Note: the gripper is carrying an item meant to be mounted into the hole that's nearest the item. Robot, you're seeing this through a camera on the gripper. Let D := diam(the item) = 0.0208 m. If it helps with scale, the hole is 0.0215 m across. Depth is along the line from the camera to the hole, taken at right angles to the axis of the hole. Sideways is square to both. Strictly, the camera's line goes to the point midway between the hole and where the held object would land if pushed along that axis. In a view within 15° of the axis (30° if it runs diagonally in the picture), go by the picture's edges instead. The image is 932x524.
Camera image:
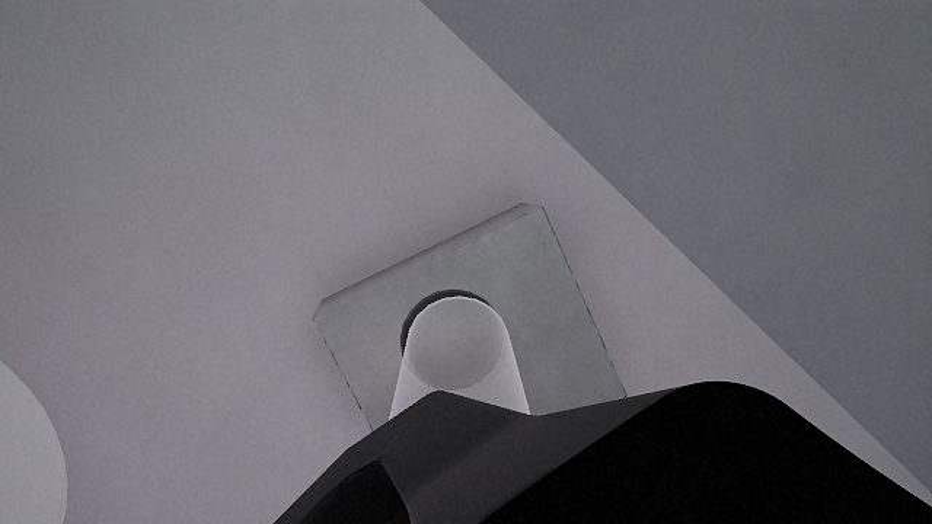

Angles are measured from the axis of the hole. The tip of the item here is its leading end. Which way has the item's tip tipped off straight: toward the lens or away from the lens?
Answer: Toward the lens, by 2°.
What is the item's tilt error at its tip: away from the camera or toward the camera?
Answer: The tip is off by 2° toward the camera.
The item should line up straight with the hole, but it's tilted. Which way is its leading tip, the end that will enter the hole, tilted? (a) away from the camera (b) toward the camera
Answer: b
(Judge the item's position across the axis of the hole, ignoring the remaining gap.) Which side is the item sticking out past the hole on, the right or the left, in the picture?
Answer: right
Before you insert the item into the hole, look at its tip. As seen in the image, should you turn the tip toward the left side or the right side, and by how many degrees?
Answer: The left side, 7 degrees
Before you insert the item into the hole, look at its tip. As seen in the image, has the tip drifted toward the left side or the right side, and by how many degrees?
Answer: The right side, 7 degrees
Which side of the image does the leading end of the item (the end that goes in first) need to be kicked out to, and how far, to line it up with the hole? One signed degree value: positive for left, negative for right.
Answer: 7°
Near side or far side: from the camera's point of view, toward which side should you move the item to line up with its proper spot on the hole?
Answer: Near side
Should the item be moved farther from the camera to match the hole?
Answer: No
